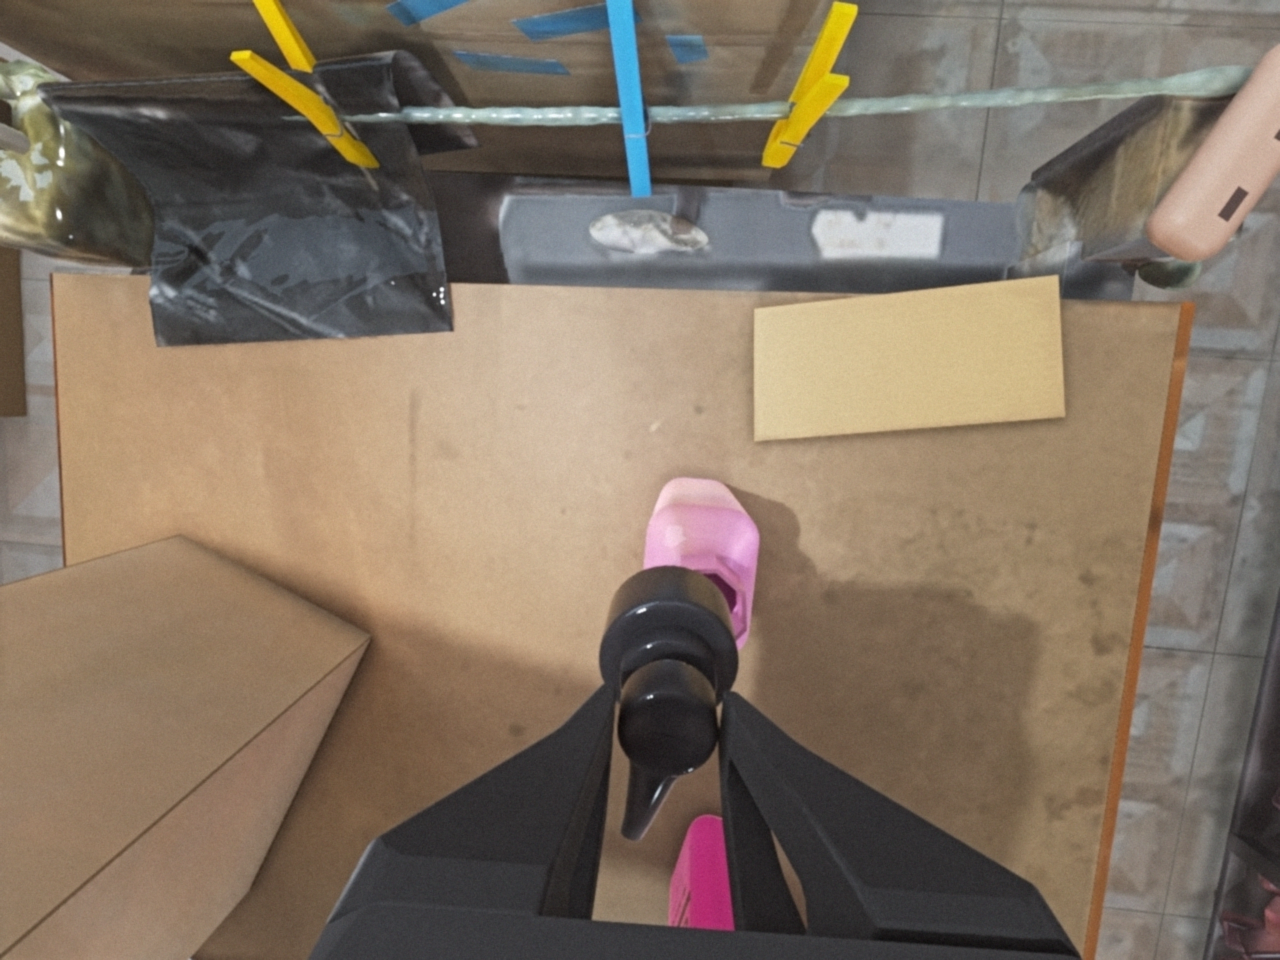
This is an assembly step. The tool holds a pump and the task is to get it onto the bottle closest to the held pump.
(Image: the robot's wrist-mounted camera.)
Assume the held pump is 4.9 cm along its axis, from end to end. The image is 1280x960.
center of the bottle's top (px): [701, 613]
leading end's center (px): [668, 623]
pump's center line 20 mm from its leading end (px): [668, 660]
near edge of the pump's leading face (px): [666, 564]
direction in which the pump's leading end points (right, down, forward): [0.05, -0.24, 0.97]
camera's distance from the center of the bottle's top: 18.9 cm
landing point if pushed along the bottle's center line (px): [669, 607]
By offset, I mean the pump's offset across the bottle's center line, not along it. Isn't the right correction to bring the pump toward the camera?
No
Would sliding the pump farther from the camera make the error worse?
No
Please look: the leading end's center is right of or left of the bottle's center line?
left
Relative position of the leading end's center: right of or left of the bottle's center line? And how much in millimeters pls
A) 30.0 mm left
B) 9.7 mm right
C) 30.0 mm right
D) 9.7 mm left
D
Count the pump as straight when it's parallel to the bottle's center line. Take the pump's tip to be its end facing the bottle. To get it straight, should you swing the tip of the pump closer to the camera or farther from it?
farther
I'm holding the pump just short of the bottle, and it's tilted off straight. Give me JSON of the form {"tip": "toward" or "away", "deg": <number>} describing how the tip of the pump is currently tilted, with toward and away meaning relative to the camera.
{"tip": "toward", "deg": 7}
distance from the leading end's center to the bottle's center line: 9.9 mm
